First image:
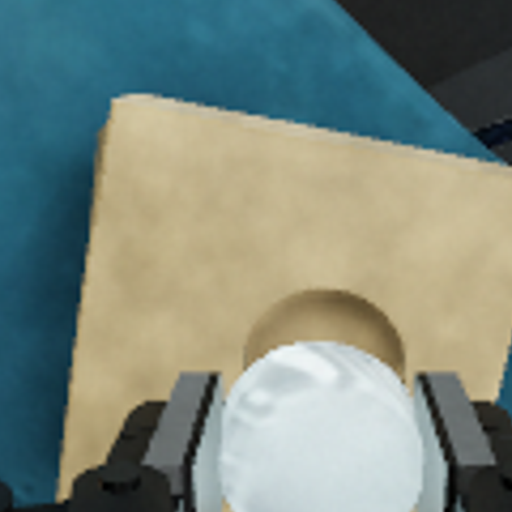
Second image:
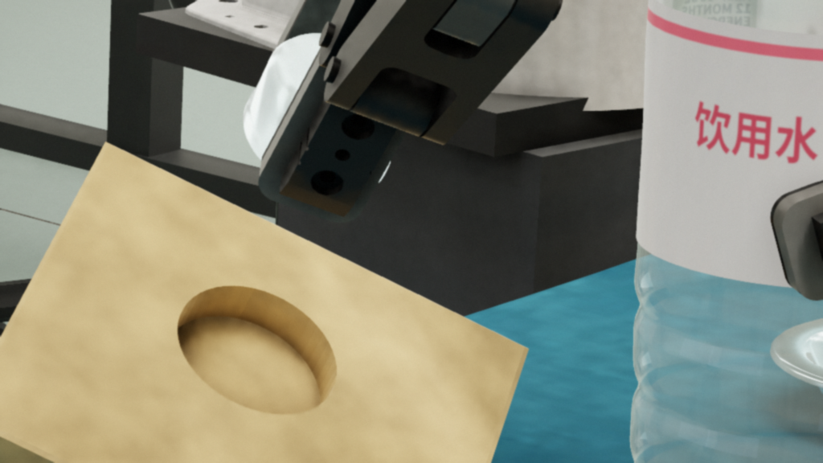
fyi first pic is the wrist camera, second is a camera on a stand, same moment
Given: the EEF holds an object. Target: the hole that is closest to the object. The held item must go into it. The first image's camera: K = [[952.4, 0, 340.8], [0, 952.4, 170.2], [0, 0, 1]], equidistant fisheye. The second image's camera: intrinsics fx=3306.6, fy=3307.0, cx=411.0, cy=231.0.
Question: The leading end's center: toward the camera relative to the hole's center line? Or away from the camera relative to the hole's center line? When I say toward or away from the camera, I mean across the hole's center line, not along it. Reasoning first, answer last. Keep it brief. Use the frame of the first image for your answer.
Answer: The first image: leading end at (319, 430), hole at (323, 366)
The second image: leading end at (314, 141), hole at (257, 349)
Let g be the gap along the axis, d the offset away from the first image's camera, and s the offset to the right in the first image
s ≈ -1.0 mm
In the first image it looks 10.8 mm out along the axis: 0.34 g + 0.94 d + 0.01 s = 10.8
In the second image it looks 43.3 mm out along the axis: 0.75 g + 0.17 d + 0.64 s = 43.3
Solving: g = 61.0 mm, d = -10.6 mm
Answer: toward
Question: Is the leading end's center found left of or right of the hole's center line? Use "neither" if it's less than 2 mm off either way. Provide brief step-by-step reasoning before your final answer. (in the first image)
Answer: Leading end at (319, 430), hole at (323, 366)
Gap along the axis ≈ 61.2 mm
Pushed straight in, it lands at (319, 323)
Its miss has a component of 4.4 px left
Scale that way ≈ 4.37 px/mm
Offset = 4.4 / 4.37 = 1.0 mm
Answer: neither
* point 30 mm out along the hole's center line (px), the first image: (324, 416)
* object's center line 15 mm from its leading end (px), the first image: (318, 469)
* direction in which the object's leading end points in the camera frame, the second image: [-0.38, 0.68, 0.63]
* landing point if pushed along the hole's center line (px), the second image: (213, 337)
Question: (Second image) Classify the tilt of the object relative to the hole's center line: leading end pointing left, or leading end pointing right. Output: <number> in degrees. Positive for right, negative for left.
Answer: 0
